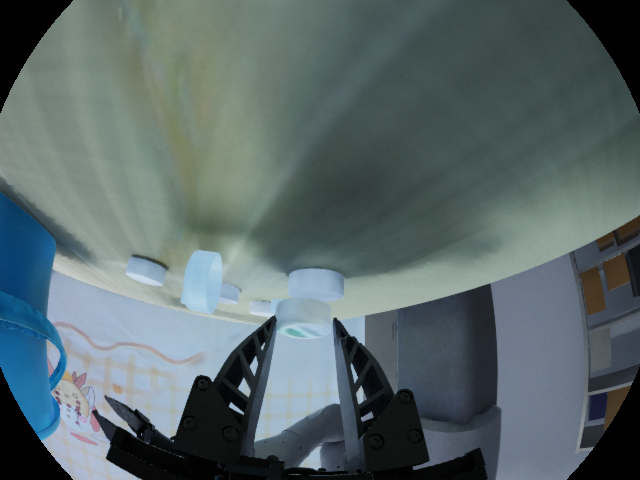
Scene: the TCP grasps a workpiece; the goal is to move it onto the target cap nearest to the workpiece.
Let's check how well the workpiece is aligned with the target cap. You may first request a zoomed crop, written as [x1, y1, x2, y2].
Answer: [230, 230, 380, 380]
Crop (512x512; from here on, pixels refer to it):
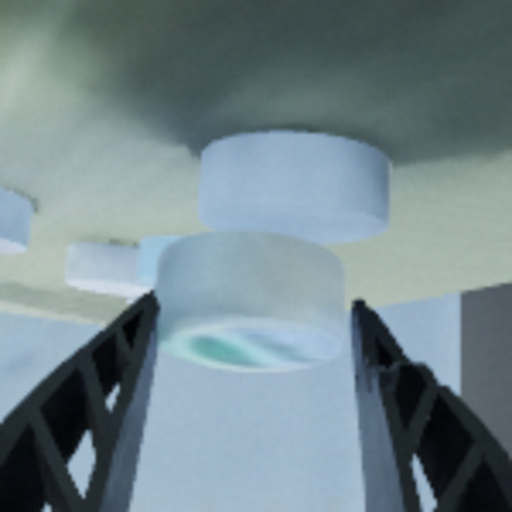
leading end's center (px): (251,268)
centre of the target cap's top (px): (293,228)
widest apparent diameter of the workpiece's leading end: 187 px
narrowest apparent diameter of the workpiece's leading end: 71 px
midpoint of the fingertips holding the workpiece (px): (260,301)
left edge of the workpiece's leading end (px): (158,262)
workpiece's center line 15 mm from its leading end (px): (247,349)
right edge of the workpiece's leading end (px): (345,272)
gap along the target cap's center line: 7.6 mm
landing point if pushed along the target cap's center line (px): (253,226)

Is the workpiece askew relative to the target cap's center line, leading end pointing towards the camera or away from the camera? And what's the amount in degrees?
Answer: away, 14 degrees

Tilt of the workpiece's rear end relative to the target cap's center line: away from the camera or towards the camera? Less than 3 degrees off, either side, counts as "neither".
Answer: towards

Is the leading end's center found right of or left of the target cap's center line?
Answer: left
